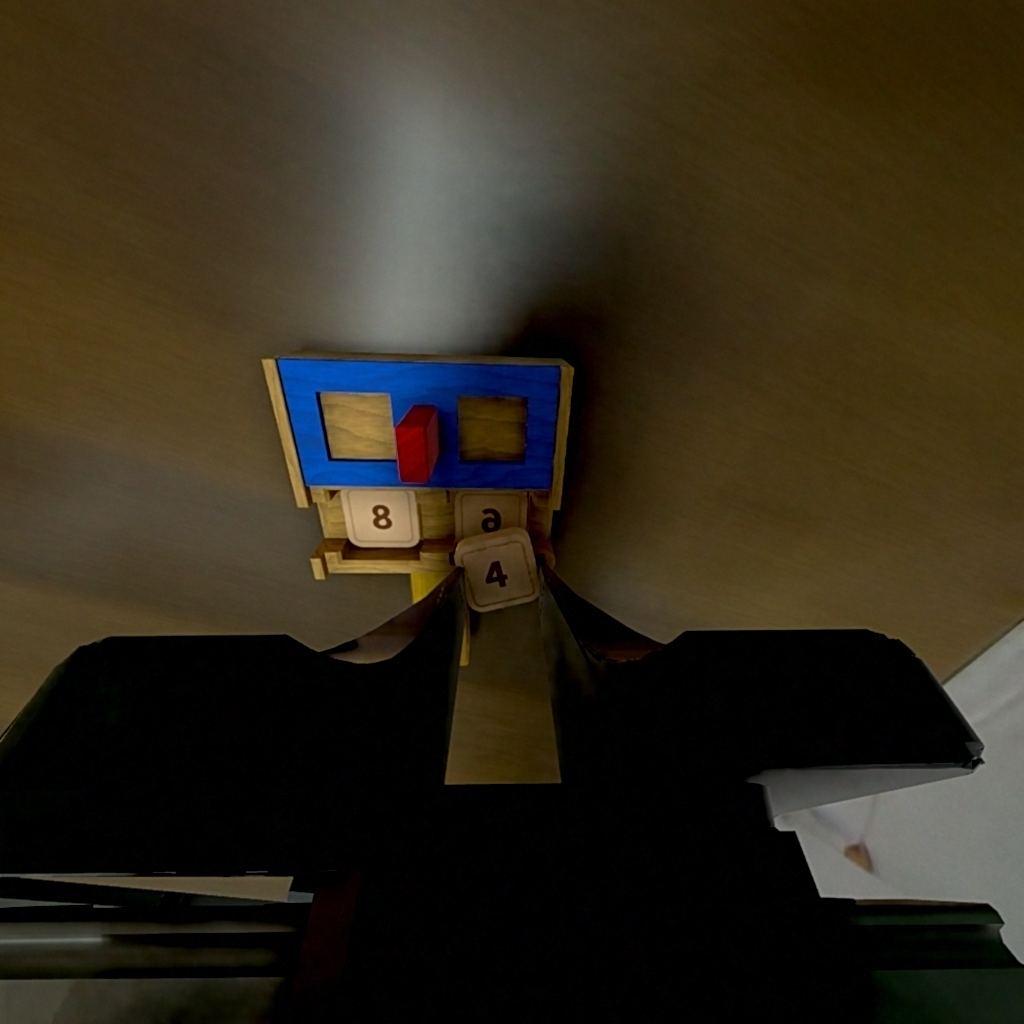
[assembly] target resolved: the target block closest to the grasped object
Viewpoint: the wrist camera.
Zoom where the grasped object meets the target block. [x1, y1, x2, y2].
[370, 460, 600, 690]
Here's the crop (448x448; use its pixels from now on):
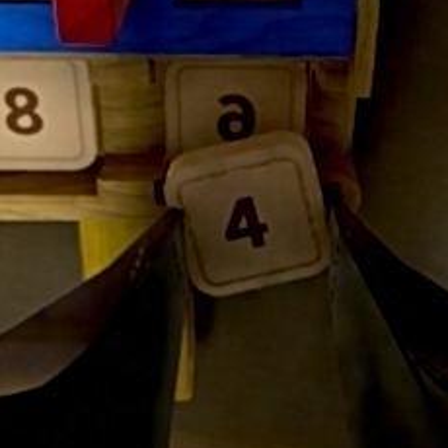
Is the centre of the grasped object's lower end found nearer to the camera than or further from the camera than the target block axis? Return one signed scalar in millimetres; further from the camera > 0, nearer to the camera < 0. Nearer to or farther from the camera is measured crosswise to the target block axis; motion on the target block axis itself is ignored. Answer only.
+14.0
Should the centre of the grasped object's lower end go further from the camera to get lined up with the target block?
No
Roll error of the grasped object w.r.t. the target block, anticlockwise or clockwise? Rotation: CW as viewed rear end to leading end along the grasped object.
Anticlockwise
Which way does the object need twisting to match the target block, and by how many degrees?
Clockwise, 15°
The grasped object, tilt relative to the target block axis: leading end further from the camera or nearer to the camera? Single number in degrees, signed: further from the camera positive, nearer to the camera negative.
+10
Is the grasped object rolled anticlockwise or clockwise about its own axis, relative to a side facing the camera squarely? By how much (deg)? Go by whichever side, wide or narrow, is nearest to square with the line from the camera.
Anticlockwise, 16°
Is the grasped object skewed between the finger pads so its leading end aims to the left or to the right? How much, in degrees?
Left, 1°
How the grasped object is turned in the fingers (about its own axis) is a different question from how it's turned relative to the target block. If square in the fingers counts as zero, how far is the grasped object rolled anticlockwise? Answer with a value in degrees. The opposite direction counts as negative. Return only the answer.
+13
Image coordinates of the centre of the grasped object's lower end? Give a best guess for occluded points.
(250, 205)
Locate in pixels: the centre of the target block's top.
(235, 117)
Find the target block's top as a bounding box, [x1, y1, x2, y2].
[160, 52, 309, 177]
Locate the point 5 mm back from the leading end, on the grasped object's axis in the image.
(250, 217)
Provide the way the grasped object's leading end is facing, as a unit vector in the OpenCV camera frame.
[-0.02, -0.31, 0.95]
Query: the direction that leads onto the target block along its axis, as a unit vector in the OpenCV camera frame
[-0.04, -0.47, 0.88]
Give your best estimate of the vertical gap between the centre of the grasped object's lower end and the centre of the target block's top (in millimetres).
10.1 mm
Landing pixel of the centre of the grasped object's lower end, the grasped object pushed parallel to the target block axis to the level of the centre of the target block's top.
(250, 176)
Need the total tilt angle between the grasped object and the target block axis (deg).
10°
